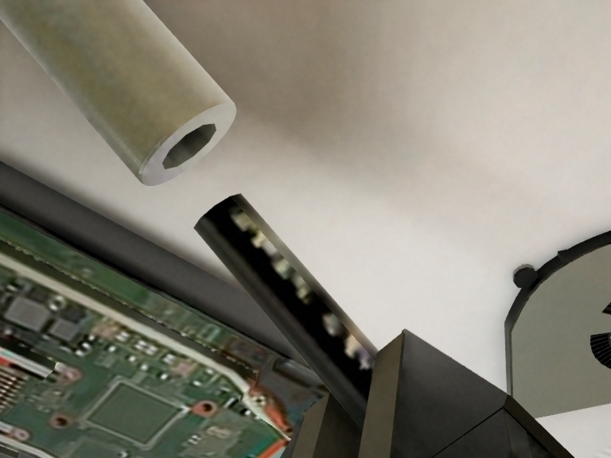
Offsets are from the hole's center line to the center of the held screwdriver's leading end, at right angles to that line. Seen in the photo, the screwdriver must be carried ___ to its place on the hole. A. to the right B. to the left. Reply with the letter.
A

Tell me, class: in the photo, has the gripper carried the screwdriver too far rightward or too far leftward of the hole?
It has carried it too far leftward.

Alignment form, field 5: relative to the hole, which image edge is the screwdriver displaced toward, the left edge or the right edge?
Left edge

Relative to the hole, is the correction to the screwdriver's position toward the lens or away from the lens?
Toward the lens

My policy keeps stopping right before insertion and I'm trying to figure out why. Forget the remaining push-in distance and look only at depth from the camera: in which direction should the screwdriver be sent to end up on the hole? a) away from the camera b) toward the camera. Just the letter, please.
b
